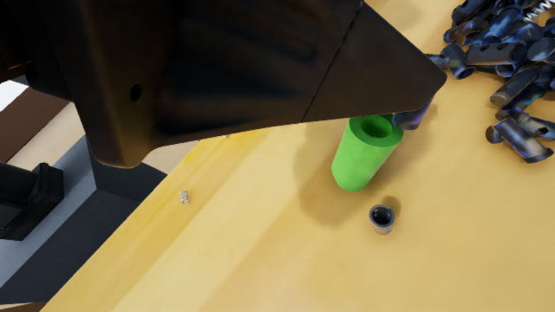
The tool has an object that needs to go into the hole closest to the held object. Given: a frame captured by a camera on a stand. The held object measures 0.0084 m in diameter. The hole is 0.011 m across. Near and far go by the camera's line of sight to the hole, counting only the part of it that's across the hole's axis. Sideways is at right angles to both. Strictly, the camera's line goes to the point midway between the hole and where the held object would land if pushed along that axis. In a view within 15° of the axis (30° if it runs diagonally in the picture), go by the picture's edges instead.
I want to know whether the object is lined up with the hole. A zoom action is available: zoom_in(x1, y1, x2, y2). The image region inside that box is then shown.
zoom_in(340, 70, 480, 210)
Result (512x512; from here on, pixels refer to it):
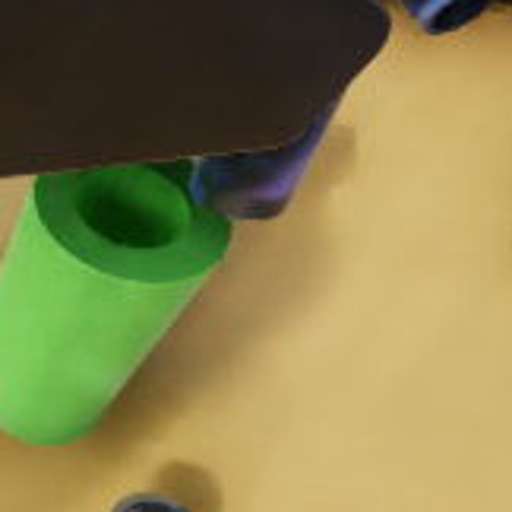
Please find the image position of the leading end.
(235, 198)
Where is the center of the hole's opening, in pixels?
(131, 204)
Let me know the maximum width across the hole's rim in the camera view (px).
119
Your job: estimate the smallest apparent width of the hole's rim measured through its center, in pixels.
81
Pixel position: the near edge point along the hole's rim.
(106, 240)
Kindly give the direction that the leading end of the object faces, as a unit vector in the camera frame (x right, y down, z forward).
[0.03, 0.74, 0.67]
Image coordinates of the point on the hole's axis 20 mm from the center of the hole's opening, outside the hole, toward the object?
(227, 32)
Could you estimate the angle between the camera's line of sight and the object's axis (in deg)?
61
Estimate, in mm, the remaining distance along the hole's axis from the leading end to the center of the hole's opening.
2.5 mm
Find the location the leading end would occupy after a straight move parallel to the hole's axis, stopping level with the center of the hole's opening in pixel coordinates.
(223, 214)
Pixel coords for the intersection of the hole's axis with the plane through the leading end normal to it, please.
(140, 187)
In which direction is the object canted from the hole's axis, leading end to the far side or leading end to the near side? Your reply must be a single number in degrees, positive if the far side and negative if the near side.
-13
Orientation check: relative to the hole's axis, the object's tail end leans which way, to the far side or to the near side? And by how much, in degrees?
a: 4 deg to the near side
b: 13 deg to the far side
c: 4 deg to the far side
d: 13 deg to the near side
b
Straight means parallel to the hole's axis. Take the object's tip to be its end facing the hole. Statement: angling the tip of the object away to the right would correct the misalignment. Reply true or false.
false
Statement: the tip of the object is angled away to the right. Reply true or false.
true
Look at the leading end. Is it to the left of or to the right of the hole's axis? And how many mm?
7.6 mm right
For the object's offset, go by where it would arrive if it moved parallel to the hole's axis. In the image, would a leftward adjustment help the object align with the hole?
Yes
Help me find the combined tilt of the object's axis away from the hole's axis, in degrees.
16
